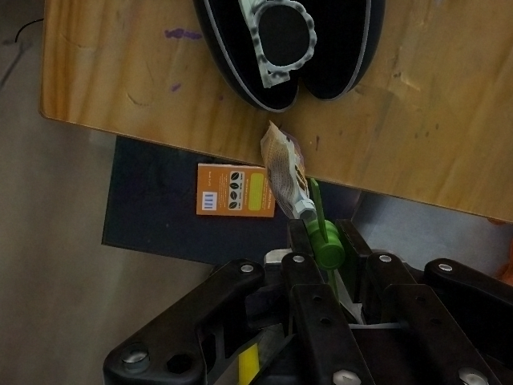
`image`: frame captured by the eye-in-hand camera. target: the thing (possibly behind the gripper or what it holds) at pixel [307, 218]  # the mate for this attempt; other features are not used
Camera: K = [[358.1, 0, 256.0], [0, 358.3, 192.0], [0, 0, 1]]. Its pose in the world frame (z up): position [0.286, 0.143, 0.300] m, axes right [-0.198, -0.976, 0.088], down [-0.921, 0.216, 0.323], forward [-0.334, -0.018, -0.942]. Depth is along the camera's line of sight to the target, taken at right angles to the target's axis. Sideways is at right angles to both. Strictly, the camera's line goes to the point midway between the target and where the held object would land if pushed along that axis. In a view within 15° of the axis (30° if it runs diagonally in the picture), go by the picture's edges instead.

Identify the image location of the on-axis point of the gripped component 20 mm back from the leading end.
(331, 258)

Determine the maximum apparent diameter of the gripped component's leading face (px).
39 px

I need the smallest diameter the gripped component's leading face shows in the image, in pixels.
34 px

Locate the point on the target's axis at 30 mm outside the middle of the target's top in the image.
(322, 243)

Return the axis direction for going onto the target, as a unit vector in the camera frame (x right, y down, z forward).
[-0.09, -0.32, 0.94]

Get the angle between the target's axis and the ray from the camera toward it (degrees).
26 degrees

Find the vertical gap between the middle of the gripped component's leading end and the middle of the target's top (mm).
28.3 mm

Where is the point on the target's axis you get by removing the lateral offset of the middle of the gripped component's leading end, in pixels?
(321, 241)

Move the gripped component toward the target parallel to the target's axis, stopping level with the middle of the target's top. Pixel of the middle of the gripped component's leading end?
(305, 213)

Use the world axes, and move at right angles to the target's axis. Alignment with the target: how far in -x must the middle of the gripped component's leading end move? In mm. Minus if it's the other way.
2.9

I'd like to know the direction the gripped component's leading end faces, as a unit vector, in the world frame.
[0.01, 0.01, -1.00]

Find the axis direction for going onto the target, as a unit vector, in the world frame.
[0.00, 0.00, -1.00]

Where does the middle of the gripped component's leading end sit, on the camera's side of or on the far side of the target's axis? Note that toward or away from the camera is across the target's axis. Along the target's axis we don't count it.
camera's side

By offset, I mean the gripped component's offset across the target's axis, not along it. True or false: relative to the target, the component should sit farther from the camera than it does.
True

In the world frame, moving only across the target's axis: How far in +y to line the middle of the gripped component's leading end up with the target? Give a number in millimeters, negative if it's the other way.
-0.9

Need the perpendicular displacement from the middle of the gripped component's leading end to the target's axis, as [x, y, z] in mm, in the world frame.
[-2.9, -0.9, 0.0]

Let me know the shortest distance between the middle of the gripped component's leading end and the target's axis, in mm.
3.0 mm
